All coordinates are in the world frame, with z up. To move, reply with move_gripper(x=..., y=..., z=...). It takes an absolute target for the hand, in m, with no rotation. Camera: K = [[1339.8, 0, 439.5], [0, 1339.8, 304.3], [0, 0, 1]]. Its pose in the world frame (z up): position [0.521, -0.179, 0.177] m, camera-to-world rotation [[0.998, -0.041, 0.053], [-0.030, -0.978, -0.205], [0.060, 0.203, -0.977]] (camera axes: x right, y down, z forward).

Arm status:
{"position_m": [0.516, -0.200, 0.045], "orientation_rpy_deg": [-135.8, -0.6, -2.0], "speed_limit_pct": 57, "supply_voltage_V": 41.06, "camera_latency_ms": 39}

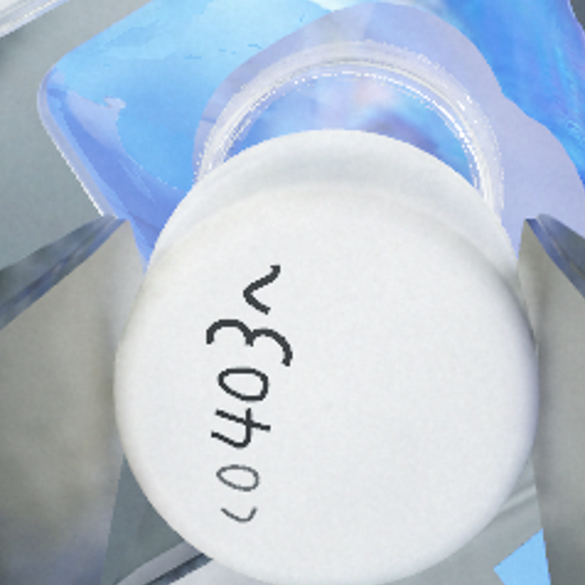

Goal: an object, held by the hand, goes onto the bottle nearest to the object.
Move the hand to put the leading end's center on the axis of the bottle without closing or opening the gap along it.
move_gripper(x=0.517, y=-0.190, z=0.045)

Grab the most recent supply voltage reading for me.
41.06 V

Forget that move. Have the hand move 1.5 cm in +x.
move_gripper(x=0.531, y=-0.200, z=0.045)
